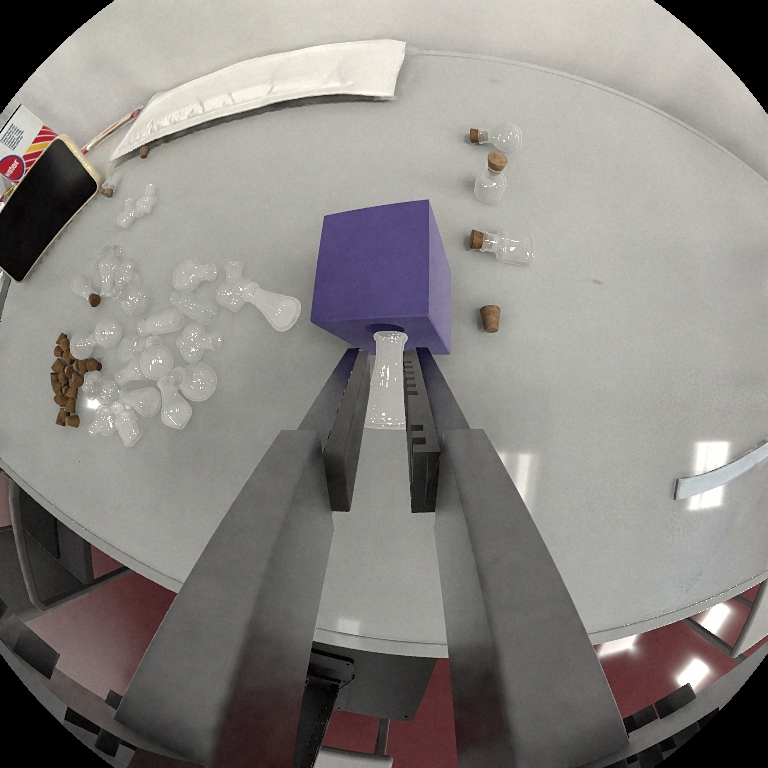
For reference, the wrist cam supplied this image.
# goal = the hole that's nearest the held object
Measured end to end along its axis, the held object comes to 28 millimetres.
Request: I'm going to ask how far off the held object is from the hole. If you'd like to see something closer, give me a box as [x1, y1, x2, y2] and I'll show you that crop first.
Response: [310, 310, 460, 460]
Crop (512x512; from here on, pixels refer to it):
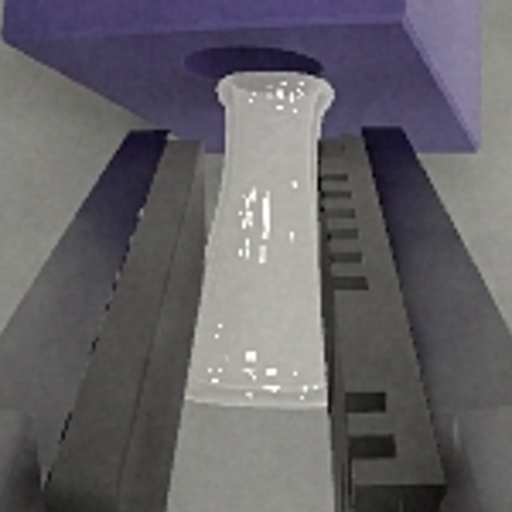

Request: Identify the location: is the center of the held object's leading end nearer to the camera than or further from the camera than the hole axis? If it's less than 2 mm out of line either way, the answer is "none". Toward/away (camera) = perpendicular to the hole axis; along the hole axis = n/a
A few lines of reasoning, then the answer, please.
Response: Leading end at x=275, y=82, hole at x=251, y=66
Gap along the axis ≈ 0.3 mm
Pushed straight in, it lands at x=276, y=79
Its miss has a component of 11.8 px further from the camera
Scale that way ≈ 2.97 px/mm
Offset = 11.8 / 2.97 = 4.0 mm
=> Further

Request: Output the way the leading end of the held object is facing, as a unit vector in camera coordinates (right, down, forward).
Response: [0.05, -0.99, 0.10]

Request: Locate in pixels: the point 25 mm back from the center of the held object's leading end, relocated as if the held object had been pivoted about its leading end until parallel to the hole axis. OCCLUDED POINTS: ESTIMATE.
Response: x=261, y=365
